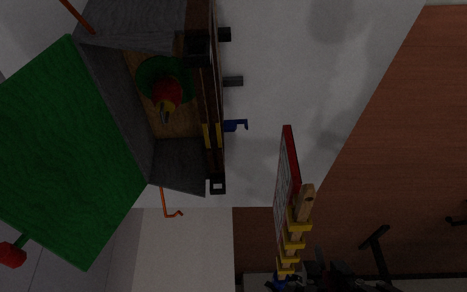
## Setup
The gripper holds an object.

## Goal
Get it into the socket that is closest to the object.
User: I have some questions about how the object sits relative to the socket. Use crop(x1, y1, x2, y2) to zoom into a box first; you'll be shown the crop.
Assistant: crop(250, 152, 390, 292)
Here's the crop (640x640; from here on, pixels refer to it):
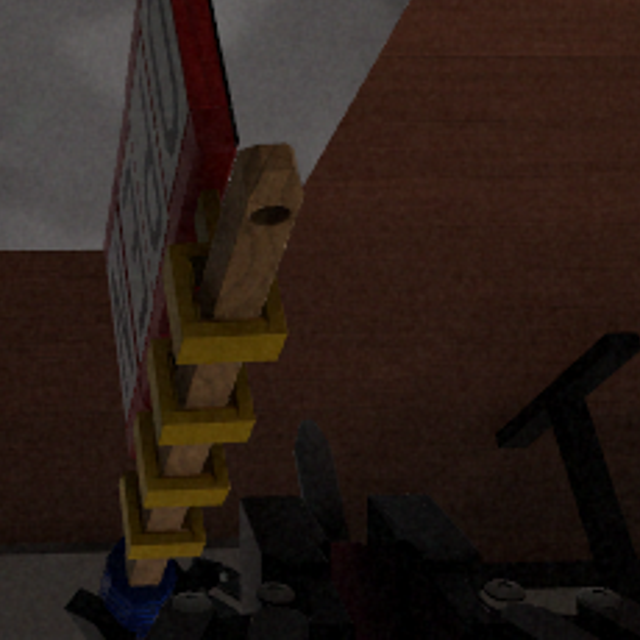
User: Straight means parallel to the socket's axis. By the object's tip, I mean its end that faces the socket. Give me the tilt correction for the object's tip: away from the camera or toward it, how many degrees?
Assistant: Toward the camera, 5.3°
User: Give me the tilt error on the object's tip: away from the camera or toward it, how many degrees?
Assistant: Away from the camera, 5.3°
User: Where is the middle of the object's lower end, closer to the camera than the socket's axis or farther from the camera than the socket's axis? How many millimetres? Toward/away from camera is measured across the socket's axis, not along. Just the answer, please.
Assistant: 3 mm closer
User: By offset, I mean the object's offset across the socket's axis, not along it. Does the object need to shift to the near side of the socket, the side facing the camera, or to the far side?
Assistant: far
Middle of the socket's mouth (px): x=269, y=215
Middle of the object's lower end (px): x=307, y=421
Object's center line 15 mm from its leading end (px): x=327, y=526
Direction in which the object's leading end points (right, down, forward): [0.00, -0.75, 0.67]
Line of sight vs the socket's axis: 64.4°
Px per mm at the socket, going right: 6.4
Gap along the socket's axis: 34 mm
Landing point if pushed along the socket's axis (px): x=263, y=207
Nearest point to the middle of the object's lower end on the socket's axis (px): x=313, y=428
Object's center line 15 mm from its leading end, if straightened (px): x=329, y=529
